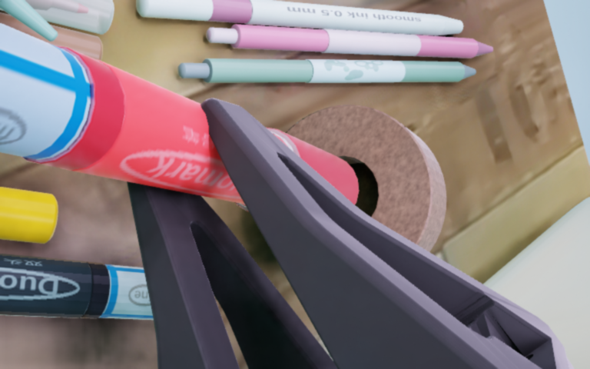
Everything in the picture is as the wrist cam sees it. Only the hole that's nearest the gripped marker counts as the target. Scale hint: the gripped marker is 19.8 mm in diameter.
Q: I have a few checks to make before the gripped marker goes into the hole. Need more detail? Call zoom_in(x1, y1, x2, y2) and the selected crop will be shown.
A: zoom_in(270, 140, 430, 300)
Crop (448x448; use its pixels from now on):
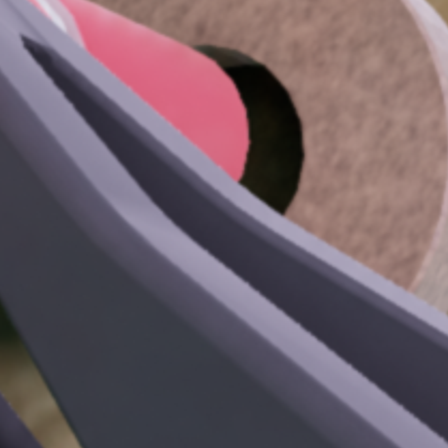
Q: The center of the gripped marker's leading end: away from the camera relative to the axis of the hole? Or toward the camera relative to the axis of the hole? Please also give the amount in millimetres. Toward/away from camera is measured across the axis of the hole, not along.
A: 3.7 mm toward
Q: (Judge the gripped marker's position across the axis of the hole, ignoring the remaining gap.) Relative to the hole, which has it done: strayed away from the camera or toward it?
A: toward
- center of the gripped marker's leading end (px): (158, 140)
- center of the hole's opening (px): (198, 153)
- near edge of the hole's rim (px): (299, 184)
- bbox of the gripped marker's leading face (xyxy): [68, 44, 251, 238]
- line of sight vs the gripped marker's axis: 21°
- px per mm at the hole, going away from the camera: 8.3
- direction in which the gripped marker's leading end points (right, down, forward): [0.38, 0.11, 0.92]
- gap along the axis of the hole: 22.1 mm
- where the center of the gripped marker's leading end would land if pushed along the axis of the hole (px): (228, 162)
